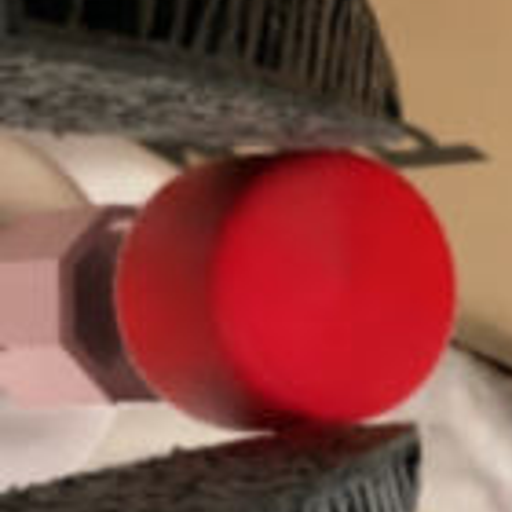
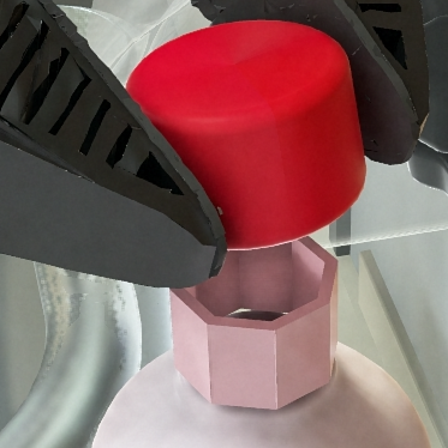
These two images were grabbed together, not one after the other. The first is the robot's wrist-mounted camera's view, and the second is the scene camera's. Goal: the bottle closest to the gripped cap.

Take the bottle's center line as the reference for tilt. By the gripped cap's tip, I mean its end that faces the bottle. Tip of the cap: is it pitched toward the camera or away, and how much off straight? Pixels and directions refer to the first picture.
Away, 10°
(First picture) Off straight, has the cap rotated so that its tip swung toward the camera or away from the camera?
Away from the camera
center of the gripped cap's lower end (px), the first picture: x=241, y=294
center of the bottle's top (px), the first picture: x=148, y=303
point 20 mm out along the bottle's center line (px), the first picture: x=312, y=290
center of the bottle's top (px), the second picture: x=255, y=273
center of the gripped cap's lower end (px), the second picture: x=255, y=194
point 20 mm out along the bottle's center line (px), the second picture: x=249, y=126
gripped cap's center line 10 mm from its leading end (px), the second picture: x=241, y=112
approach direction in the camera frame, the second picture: [0.05, 0.79, 0.62]
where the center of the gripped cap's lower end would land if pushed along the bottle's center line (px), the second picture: x=258, y=274
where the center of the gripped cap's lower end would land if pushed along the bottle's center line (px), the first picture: x=151, y=301
